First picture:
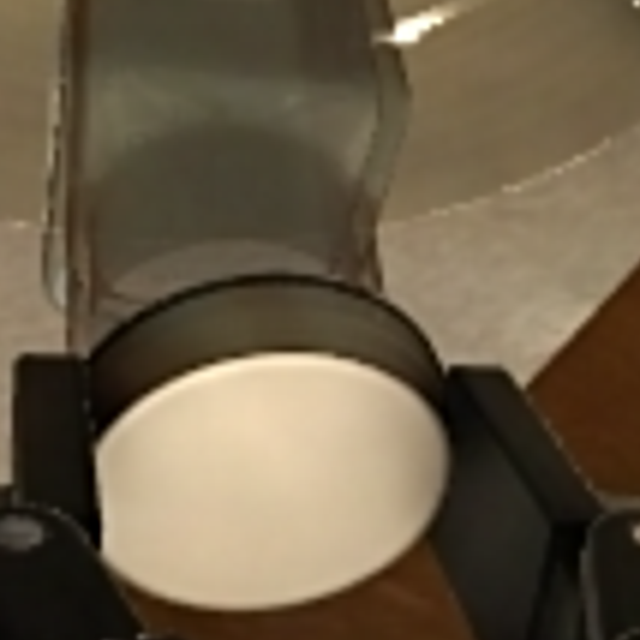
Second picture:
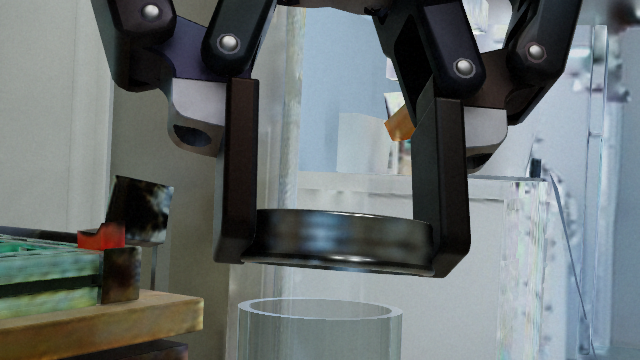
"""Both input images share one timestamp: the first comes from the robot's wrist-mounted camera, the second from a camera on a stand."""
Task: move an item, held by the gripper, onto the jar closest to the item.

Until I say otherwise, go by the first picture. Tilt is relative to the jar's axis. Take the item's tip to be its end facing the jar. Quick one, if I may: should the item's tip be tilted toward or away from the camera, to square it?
Toward
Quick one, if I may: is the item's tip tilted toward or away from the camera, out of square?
Away
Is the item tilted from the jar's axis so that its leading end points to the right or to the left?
left
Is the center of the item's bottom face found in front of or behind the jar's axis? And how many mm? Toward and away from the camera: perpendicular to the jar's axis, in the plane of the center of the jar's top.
3.2 mm behind
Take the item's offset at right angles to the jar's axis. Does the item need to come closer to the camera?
Yes.
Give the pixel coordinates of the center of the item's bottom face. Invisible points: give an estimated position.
(253, 419)
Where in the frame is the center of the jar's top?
(228, 342)
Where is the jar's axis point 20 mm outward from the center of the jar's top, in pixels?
(235, 481)
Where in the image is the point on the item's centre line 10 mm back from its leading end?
(265, 484)
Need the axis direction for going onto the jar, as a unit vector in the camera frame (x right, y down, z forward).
[0.06, -0.75, 0.66]
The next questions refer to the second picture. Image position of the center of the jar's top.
(320, 307)
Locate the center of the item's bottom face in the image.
(336, 268)
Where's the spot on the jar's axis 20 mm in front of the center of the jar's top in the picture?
(323, 219)
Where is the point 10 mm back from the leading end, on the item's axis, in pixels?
(340, 224)
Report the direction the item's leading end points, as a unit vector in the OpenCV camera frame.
[-0.08, 0.99, -0.11]
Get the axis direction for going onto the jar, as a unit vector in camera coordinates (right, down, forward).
[-0.03, 1.00, 0.01]
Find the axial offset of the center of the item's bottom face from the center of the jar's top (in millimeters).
9.1
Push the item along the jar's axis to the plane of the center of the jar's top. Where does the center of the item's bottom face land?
(335, 309)
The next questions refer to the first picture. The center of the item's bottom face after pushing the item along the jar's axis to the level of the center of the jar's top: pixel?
(249, 359)
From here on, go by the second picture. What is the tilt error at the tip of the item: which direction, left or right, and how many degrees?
Left, 2°
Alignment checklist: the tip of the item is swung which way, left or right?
left
